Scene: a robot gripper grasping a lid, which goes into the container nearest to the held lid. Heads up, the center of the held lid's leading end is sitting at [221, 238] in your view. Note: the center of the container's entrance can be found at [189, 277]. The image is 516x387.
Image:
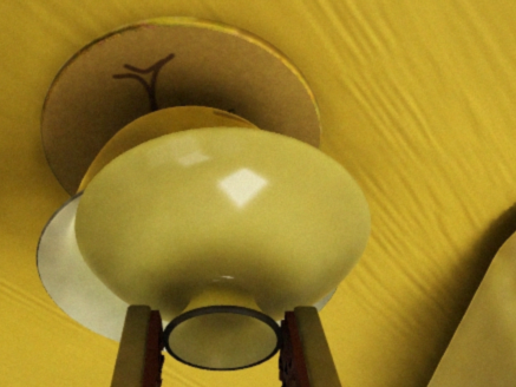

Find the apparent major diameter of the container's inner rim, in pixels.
291 px

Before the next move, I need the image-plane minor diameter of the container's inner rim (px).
178 px

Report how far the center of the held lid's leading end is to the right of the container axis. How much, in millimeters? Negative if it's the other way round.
+9

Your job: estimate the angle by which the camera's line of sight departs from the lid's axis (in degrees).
50.0°

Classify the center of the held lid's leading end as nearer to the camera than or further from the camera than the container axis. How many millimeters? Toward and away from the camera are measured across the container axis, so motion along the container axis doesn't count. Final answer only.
Nearer, 27 mm

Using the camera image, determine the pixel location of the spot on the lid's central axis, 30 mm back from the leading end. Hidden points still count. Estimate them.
[222, 338]

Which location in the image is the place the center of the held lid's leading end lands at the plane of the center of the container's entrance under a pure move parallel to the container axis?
[221, 217]

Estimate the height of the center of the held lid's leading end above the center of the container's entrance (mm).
7 mm

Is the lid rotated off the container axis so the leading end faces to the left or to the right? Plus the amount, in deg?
Right, 0.3°

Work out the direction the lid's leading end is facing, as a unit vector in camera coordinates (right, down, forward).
[0.01, -0.81, 0.59]

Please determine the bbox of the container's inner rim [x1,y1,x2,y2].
[45, 172, 336, 350]
